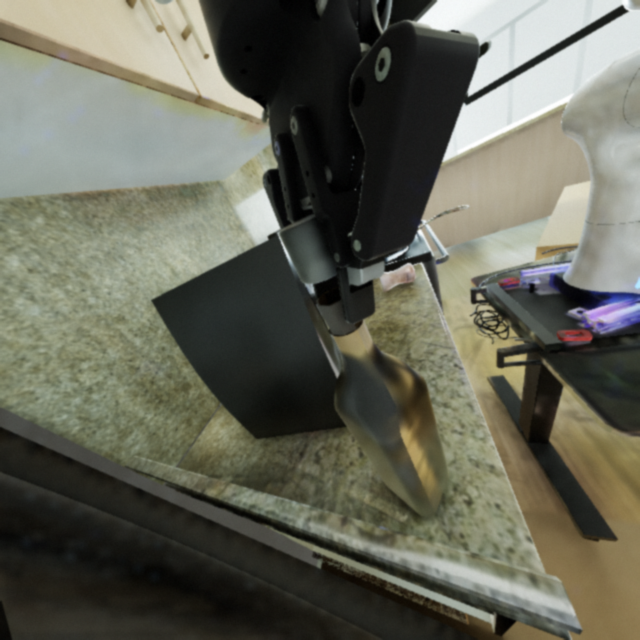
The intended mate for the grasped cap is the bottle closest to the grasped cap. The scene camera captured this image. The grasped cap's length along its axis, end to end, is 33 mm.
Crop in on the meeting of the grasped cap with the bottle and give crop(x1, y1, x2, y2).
crop(260, 200, 390, 330)
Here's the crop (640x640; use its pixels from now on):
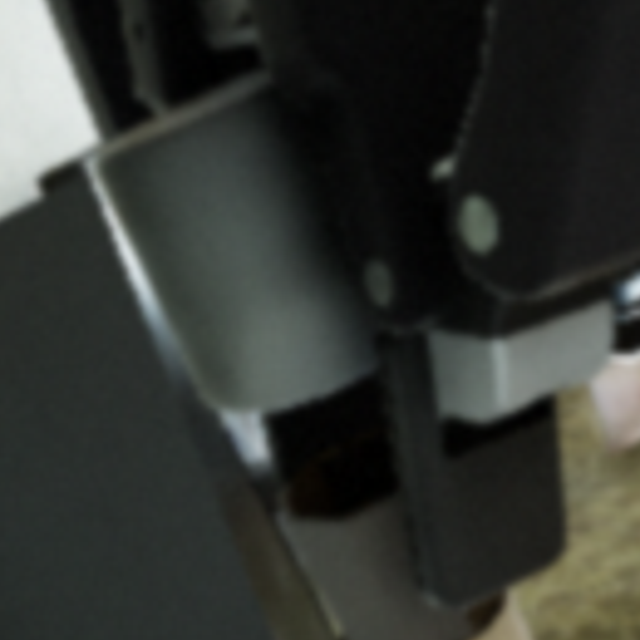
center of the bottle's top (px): (356, 473)
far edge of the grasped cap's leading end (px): (297, 327)
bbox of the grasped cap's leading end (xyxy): [206, 303, 424, 419]
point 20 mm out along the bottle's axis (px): (297, 344)
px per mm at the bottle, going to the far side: 2.8
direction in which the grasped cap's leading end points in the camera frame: [0.37, 0.78, 0.51]
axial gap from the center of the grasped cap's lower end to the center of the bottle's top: 17 mm
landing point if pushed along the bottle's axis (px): (361, 466)
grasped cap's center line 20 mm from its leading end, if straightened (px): (245, 213)
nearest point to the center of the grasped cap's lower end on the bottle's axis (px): (306, 364)
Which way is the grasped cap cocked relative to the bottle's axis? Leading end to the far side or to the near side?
far side
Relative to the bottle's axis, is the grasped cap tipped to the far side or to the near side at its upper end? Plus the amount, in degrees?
near side, 2.6°
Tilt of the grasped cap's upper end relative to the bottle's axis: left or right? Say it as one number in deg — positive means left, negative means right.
-2.8
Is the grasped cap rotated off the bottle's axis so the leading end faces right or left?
left
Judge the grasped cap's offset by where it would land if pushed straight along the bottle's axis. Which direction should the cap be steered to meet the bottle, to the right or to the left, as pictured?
It should be steered to the left.
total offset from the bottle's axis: 2 mm
